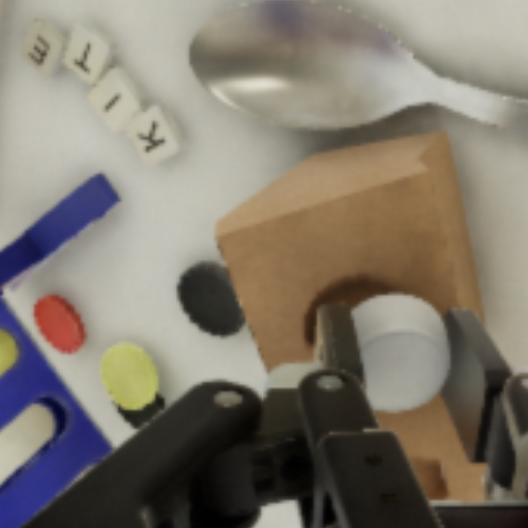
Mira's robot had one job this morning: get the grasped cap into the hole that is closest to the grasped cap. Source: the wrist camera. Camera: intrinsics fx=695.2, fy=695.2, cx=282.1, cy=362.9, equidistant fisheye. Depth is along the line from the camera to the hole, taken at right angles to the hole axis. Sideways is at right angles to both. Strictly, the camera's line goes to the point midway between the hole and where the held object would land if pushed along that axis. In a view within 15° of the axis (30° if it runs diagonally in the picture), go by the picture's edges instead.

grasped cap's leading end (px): (390, 341)
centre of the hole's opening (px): (359, 326)
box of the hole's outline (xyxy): [303, 274, 414, 375]
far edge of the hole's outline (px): (377, 371)
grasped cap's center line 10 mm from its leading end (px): (396, 365)
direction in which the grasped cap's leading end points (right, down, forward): [-0.01, -0.60, 0.80]
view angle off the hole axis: 28 degrees
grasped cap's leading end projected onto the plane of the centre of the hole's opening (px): (382, 321)
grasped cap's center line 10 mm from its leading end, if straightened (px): (399, 360)
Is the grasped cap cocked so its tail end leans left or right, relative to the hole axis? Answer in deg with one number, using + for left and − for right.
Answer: 6
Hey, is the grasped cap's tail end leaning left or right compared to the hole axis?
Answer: left
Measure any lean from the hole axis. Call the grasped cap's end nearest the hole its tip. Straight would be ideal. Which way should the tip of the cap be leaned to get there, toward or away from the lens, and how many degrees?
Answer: Away from the lens, 6°
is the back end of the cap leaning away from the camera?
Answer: yes
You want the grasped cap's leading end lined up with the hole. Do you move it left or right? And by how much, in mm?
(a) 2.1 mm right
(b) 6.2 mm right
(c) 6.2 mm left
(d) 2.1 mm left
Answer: c
